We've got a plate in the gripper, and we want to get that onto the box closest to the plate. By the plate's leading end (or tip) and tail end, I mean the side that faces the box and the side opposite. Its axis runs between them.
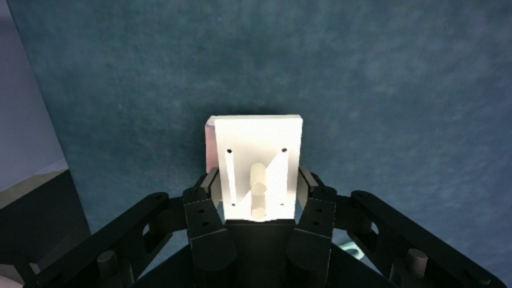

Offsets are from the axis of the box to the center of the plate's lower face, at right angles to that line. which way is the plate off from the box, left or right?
right
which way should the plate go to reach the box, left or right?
left
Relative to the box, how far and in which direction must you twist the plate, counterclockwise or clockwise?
Twist it 6° clockwise.
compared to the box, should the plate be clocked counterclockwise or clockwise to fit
clockwise
